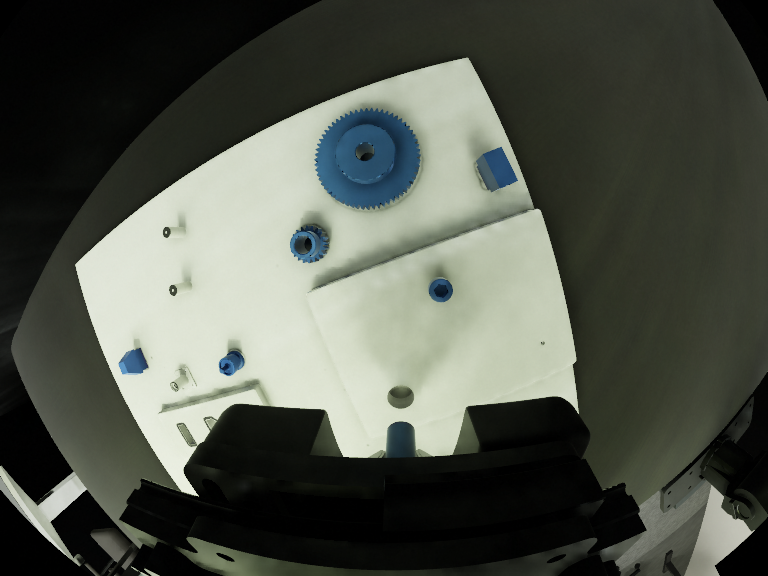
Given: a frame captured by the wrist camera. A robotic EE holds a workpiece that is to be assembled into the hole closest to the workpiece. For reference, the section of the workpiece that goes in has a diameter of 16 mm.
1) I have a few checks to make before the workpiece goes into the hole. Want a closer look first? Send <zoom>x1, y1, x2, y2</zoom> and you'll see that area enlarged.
<zoom>350, 370, 450, 470</zoom>
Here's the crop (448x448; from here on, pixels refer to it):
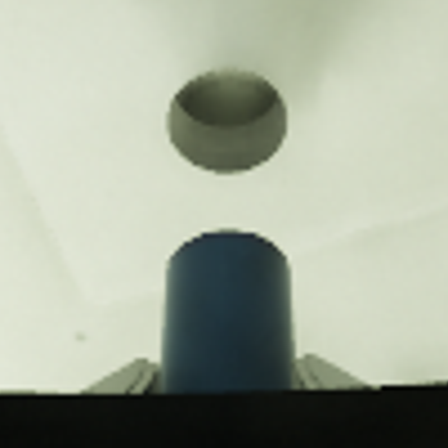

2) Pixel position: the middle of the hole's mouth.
(227, 122)

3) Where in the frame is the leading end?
(228, 274)

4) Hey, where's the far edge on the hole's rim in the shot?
(228, 173)

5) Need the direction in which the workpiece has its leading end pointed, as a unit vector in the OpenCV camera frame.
[0.05, -0.26, 0.96]

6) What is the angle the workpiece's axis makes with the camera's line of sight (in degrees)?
41

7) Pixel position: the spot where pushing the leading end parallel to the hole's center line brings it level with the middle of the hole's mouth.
(227, 179)

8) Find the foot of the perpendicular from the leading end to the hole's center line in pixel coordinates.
(228, 213)

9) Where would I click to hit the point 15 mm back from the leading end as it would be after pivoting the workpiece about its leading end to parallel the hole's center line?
(228, 343)

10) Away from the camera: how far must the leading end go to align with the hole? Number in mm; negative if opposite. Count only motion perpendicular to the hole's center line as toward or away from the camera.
-9

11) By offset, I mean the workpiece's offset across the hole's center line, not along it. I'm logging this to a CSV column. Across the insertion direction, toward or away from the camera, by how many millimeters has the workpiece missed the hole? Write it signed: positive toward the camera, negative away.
-9

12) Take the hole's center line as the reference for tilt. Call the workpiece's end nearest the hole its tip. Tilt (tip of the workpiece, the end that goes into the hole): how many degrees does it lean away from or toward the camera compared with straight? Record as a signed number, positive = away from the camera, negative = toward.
-7°

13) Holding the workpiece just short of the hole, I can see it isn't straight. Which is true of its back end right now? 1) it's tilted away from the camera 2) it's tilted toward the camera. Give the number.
1
